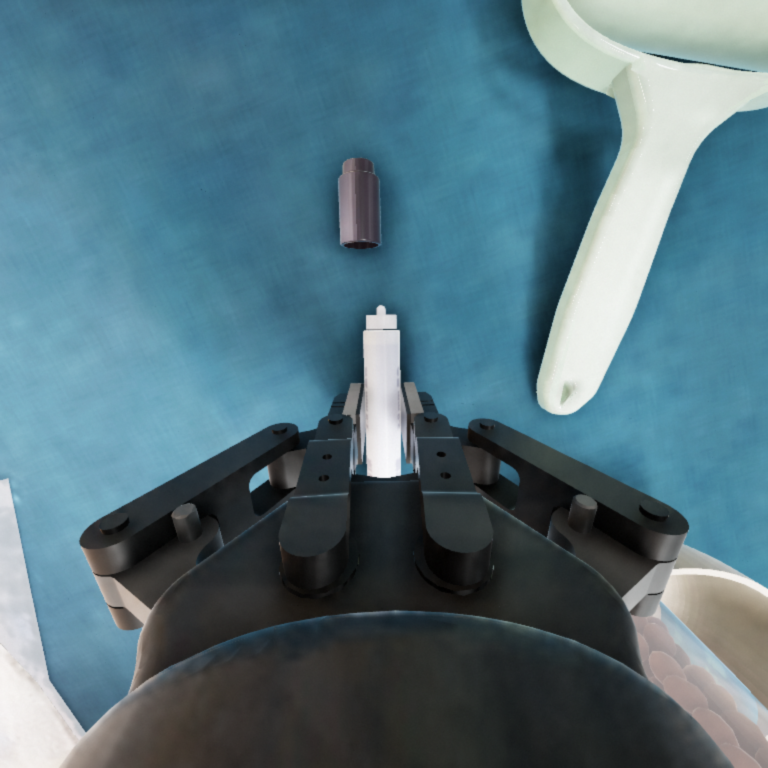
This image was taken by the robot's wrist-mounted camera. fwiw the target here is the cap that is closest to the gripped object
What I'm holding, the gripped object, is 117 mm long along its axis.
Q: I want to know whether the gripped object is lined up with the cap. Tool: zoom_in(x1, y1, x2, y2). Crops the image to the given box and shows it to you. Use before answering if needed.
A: zoom_in(220, 180, 470, 430)
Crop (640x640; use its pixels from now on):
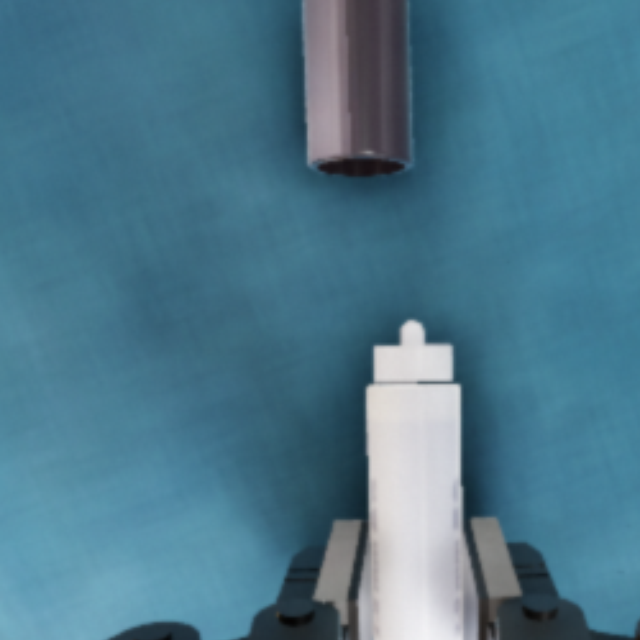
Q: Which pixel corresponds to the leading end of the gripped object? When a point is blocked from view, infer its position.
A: (412,320)
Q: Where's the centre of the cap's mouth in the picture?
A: (361,167)
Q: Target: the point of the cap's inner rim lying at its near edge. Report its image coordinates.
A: (359,157)
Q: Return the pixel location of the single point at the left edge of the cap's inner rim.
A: (316,167)
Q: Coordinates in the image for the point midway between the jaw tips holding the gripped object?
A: (417,582)
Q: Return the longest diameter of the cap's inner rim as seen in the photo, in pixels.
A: 88 px
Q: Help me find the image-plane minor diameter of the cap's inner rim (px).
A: 18 px
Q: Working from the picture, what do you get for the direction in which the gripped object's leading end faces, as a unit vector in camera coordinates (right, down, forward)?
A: [-0.02, -0.98, -0.17]
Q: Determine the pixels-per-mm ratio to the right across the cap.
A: 5.8
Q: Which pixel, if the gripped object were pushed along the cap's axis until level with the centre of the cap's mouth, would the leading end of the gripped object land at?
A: (409,164)
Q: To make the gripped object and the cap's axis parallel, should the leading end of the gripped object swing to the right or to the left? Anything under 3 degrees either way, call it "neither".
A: neither
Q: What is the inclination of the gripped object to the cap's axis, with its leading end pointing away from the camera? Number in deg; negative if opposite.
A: +2
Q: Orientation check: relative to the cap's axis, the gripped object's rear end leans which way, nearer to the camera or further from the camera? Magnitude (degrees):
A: Nearer, 2 degrees
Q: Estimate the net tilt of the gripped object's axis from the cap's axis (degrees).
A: 2 degrees
